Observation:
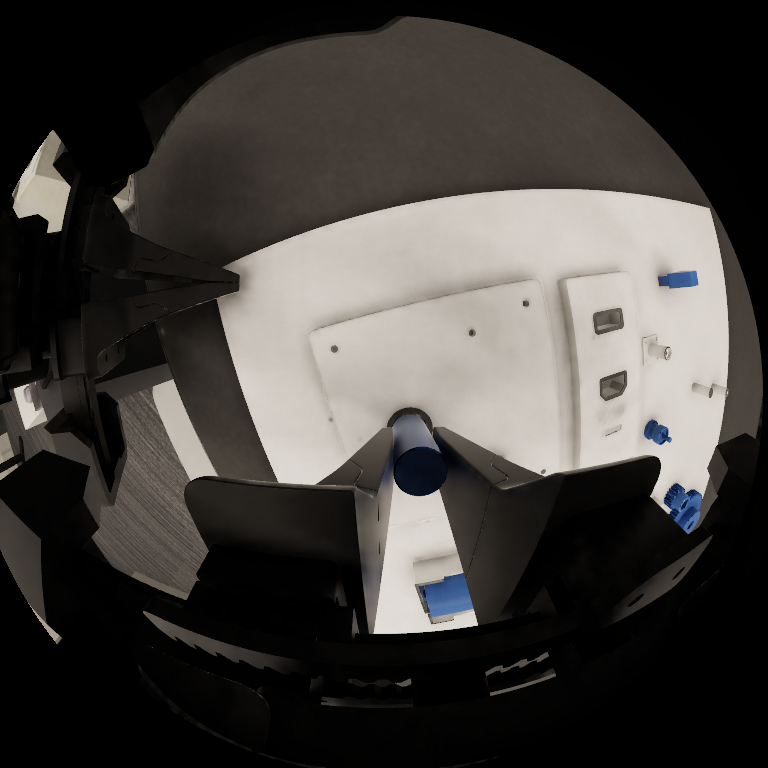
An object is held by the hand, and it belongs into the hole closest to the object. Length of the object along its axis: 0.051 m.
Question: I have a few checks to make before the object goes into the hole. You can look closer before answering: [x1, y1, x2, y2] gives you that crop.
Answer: [340, 380, 490, 530]
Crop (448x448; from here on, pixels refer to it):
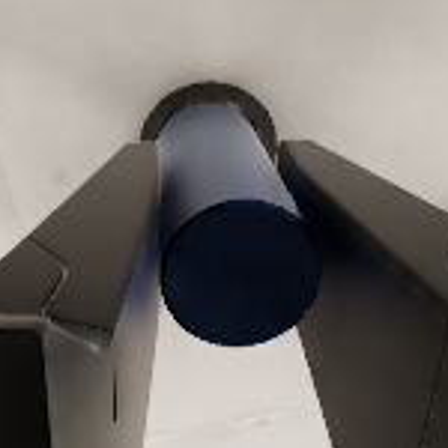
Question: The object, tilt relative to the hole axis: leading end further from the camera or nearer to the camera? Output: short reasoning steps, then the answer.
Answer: If it were straight, the object would be seen about 23° from end-on
It's seen about 16° from end-on
Its rear end leans 23 - 16 = 7° nearer to the camera, so its leading end points further from the camera
=> further
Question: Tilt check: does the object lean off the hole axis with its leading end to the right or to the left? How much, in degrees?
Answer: left, 2°
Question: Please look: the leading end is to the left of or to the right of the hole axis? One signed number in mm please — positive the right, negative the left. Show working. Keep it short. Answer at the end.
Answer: Leading end at [206, 153], hole at [208, 147]
Gap along the axis ≈ 2.2 mm
Pushed straight in, it lands at [206, 147]
Its miss has a component of 2.0 px to the left
Scale that way ≈ 6.4 px/mm
Offset = 2.0 / 6.4 = 0.3 mm
=> -0.3
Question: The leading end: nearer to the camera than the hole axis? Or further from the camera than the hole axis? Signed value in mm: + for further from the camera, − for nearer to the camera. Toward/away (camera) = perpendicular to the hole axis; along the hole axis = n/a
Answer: -0.1
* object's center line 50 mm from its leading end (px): [246, 281]
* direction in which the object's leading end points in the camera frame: [0.01, -0.09, 1.00]
